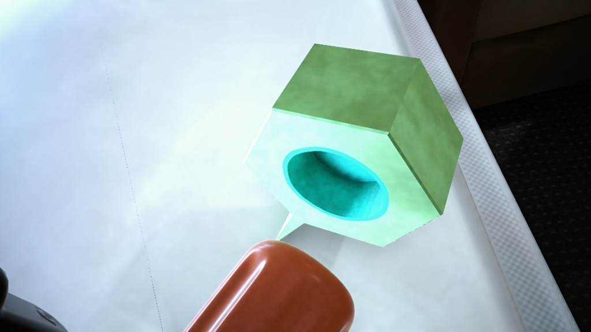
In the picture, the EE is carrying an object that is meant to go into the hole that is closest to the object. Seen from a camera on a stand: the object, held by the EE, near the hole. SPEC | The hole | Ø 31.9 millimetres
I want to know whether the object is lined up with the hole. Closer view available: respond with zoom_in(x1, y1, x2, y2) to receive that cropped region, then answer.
zoom_in(200, 12, 520, 332)
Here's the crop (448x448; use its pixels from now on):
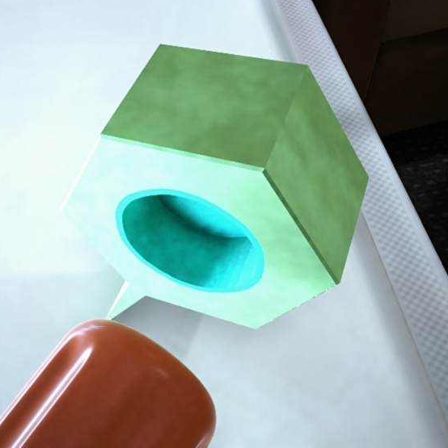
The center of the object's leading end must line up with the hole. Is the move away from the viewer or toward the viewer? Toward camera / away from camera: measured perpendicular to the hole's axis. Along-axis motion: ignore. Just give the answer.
away
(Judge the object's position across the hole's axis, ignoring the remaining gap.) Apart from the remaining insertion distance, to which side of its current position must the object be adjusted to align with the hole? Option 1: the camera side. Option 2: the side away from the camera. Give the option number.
2
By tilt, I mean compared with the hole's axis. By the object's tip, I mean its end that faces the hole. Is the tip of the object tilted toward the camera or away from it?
toward
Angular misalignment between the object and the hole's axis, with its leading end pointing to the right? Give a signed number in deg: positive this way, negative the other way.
11
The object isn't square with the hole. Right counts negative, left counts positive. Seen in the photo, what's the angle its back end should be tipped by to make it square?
-11°
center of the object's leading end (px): [154, 362]
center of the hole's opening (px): [187, 244]
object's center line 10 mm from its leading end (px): [120, 409]
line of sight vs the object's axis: 75 degrees
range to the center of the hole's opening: 13.4 cm
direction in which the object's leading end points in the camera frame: [0.58, -0.70, 0.41]
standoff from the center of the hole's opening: 32.2 mm
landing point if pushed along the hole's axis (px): [214, 227]
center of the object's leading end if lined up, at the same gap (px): [127, 372]
